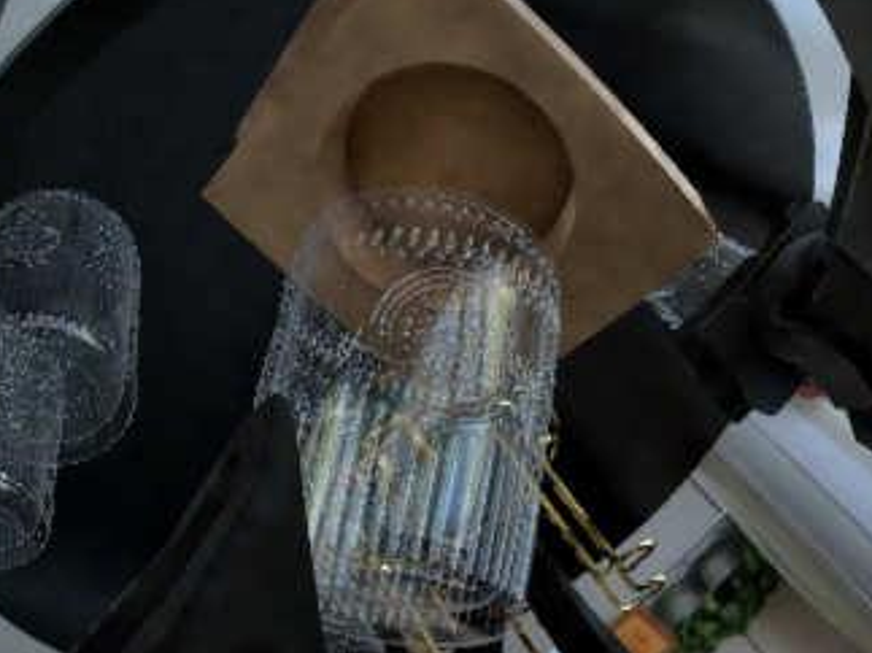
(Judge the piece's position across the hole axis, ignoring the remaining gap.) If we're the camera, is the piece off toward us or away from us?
away from us
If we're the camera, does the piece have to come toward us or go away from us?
toward us
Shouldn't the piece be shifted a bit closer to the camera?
Yes
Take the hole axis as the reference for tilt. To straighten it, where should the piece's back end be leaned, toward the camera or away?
It should be leaned toward the camera.
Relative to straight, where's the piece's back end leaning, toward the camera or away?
It's leaning away from the camera.
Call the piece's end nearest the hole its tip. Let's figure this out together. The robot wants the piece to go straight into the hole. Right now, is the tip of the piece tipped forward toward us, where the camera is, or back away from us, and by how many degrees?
Forward toward us, 15 degrees.
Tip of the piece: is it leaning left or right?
Left.
